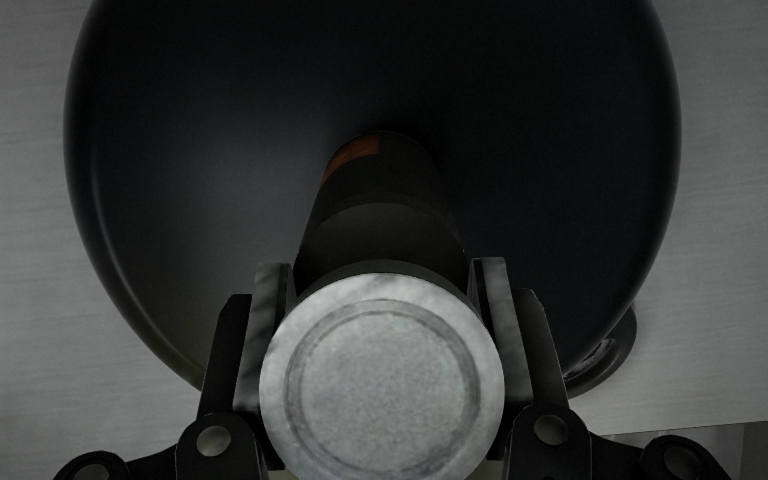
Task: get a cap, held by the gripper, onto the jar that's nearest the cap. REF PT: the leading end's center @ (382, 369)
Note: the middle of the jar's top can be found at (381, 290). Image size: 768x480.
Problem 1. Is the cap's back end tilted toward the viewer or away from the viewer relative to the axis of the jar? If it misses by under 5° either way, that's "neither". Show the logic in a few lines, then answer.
Leading end at (382, 369)
10 mm back along its center line: (382, 388)
If it were straight, that would be at (382, 400)
The difference has a component of 10.5 px toward the viewer
At about 5.13 px/mm, that's 10.5 / 5.13 = 2.0 mm
Its back end leans asin(2.0 / 10) = 12° that way, so its leading end points away from the viewer
So: toward
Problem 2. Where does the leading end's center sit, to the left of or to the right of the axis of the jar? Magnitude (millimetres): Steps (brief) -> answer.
Leading end at (382, 369), jar at (381, 290)
Gap along the axis ≈ 29.4 mm
Pushed straight on, it lands at (382, 300)
Its miss has a component of 1.7 px to the right
Scale that way ≈ 4.49 px/mm
Offset = 1.7 / 4.49 = 0.4 mm
So: 0.4 mm right
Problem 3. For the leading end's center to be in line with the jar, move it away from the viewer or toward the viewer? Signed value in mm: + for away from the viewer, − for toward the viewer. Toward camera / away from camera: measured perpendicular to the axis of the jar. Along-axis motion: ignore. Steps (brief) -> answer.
Leading end at (382, 369), jar at (381, 290)
Gap along the axis ≈ 29.4 mm
Pushed straight on, it lands at (382, 300)
Its miss has a component of 10.2 px away from the viewer
Scale that way ≈ 4.09 px/mm
Offset = 10.2 / 4.09 = 2.5 mm
So: -2.5
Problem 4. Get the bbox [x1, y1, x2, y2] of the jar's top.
[292, 202, 471, 367]
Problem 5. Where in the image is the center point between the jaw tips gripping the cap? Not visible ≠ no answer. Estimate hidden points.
(380, 279)
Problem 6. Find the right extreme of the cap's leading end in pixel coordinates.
(493, 370)
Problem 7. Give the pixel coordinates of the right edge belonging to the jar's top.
(472, 291)
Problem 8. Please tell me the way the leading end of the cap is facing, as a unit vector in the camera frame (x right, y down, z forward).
[0.00, -0.14, 0.99]
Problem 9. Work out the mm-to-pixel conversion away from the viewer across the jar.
4.1
